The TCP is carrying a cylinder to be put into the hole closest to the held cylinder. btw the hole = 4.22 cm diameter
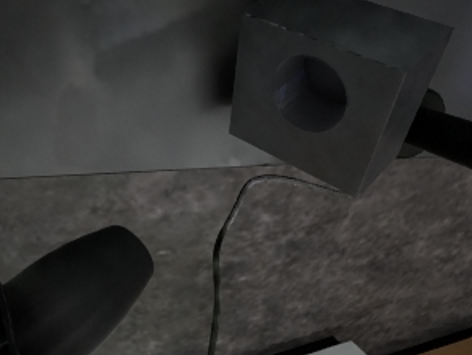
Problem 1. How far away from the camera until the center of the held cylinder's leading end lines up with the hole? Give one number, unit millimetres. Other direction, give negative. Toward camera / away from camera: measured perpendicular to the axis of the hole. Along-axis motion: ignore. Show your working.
Leading end at [132, 249], hole at [307, 95]
Gap along the axis ≈ 134.8 mm
Pushed straight in, it lands at [324, 86]
Its miss has a component of 18.6 px toward the camera
Scale that way ≈ 1.69 px/mm
Offset = 18.6 / 1.69 = 11.0 mm
So: 11.0
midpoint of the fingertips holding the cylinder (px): [2, 331]
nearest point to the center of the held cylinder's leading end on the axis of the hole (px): [121, 252]
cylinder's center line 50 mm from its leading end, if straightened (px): [34, 333]
